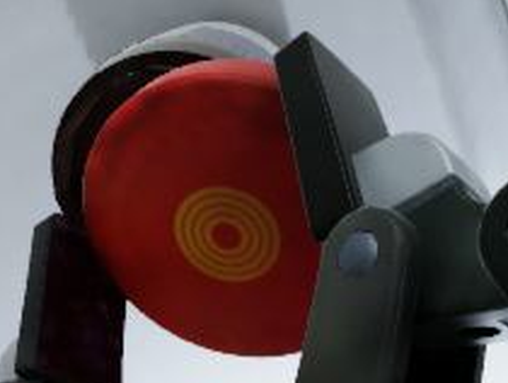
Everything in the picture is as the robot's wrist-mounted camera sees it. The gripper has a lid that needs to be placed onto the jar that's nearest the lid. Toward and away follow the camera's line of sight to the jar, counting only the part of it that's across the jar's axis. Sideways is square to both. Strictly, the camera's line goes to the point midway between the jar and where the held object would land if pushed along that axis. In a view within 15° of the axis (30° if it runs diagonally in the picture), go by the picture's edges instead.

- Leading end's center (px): [242, 209]
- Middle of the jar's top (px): [165, 188]
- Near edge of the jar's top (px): [214, 79]
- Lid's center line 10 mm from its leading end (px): [227, 233]
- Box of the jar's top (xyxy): [53, 69, 286, 294]
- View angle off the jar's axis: 22°
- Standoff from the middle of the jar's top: 16 mm
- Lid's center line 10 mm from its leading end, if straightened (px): [237, 227]
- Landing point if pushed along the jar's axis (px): [248, 185]
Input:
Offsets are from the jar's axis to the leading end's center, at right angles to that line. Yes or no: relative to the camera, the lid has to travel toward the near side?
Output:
No
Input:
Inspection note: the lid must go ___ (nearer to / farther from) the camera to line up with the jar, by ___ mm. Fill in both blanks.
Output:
Farther from, 9 mm
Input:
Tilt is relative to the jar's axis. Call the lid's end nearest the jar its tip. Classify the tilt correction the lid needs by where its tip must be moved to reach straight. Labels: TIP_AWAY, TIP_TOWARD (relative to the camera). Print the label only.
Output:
TIP_AWAY
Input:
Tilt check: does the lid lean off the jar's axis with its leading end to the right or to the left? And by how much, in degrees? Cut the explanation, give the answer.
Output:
Right, 6°
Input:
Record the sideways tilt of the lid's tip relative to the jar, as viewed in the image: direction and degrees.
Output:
Right, 6°
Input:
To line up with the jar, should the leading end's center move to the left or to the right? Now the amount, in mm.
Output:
Left, 17 mm
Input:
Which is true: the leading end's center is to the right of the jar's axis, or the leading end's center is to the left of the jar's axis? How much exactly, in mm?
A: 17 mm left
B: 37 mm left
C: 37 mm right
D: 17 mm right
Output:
D
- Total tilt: 14°
